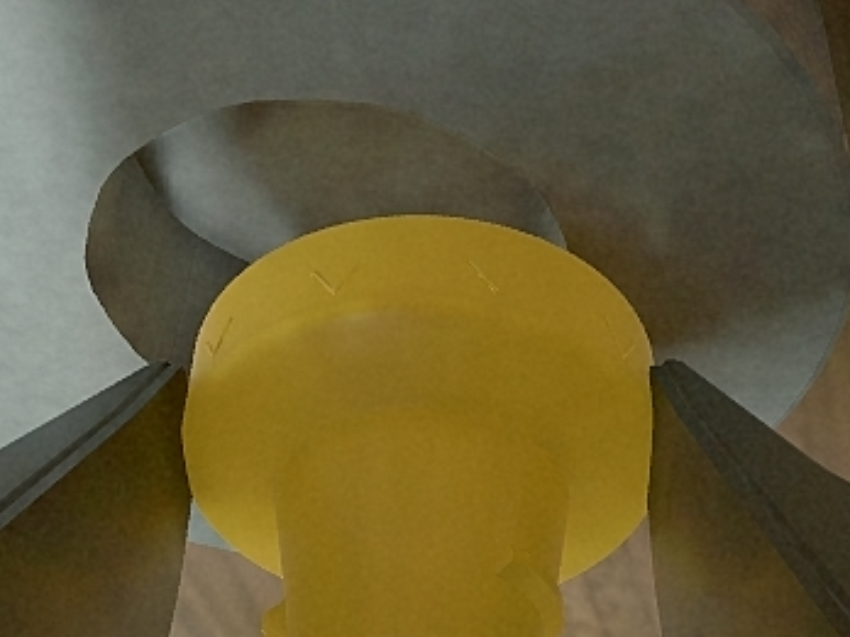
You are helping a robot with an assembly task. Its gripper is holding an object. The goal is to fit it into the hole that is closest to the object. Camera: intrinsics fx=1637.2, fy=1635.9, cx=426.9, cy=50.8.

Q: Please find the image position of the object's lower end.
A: [423, 380]

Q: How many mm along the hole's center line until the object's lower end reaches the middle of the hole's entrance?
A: 6 mm

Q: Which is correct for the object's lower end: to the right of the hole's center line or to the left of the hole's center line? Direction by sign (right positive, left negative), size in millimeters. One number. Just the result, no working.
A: +9

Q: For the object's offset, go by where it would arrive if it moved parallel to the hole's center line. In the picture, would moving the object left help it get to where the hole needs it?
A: Yes

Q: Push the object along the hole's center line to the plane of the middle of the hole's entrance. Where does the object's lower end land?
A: [427, 328]

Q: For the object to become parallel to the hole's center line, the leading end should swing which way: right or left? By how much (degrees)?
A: Right, 2°

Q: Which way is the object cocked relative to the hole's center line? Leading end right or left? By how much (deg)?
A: Left, 2°

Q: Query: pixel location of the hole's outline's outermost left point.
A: [83, 255]

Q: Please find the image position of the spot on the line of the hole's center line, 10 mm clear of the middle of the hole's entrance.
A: [316, 369]

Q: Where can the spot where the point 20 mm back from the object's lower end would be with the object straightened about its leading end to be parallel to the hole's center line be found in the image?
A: [408, 583]

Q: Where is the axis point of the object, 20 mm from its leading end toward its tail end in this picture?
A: [417, 577]

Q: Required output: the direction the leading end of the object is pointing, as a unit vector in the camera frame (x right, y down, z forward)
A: [0.02, -0.61, 0.79]

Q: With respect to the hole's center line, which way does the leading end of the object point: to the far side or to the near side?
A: Far side

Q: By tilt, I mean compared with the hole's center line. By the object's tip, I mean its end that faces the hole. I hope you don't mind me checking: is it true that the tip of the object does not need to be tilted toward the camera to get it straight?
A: No

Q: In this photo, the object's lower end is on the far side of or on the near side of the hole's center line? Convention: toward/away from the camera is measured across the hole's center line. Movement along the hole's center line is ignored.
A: Far side

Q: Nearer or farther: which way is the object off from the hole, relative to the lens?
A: Farther

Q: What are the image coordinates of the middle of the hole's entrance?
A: [328, 279]
